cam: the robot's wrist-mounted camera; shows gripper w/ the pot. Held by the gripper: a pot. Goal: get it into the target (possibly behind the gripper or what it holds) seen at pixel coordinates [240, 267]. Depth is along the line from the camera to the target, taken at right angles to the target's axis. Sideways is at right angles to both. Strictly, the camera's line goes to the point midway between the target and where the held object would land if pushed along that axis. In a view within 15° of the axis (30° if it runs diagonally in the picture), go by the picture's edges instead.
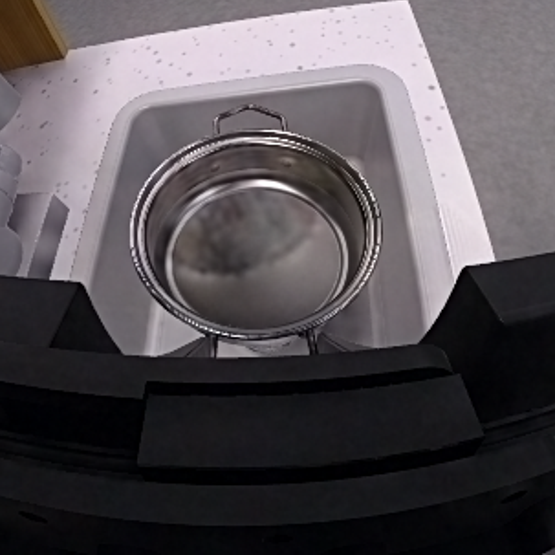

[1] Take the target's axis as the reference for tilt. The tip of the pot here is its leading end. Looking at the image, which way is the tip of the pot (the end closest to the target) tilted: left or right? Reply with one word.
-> left
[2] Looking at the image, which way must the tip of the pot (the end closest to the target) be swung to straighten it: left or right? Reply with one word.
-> right
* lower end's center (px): [256, 256]
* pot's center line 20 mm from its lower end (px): [255, 232]
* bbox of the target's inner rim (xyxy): [47, 74, 446, 524]
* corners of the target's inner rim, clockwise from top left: [131, 106], [378, 74], [446, 524], [47, 501]
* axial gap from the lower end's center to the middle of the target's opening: 8.5 mm
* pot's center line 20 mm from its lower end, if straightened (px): [246, 234]
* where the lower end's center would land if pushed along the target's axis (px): [259, 264]
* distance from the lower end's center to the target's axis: 8.9 mm
